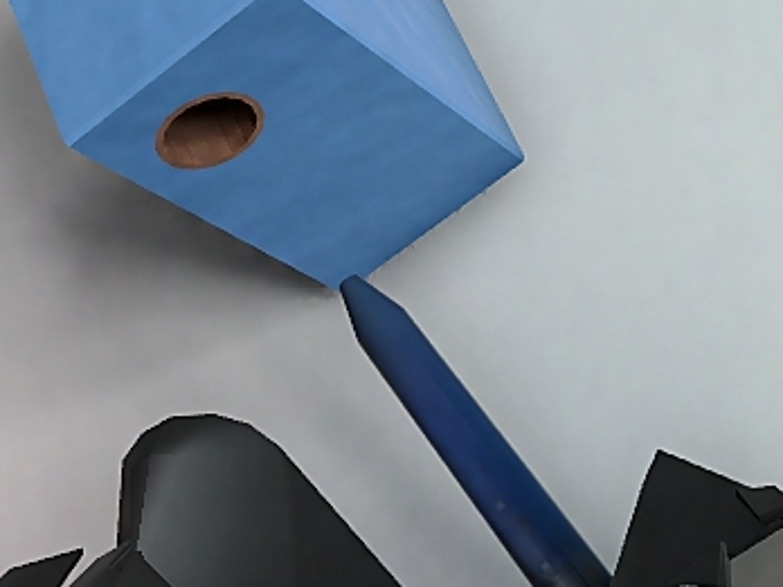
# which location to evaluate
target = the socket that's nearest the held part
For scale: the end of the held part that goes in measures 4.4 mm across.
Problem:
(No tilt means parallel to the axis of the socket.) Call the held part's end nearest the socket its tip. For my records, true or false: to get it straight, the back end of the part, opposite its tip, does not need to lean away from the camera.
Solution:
True
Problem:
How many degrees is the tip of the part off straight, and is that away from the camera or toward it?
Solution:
11°, toward the camera
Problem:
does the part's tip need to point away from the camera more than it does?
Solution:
yes
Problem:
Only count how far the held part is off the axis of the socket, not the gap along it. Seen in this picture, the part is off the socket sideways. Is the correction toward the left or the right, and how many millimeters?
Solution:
Toward the left, 4.6 mm
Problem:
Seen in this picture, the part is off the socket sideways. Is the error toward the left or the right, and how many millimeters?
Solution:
Toward the right, 4.6 mm
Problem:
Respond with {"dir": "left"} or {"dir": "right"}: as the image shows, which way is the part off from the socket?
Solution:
{"dir": "right"}
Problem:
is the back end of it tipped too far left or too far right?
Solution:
right
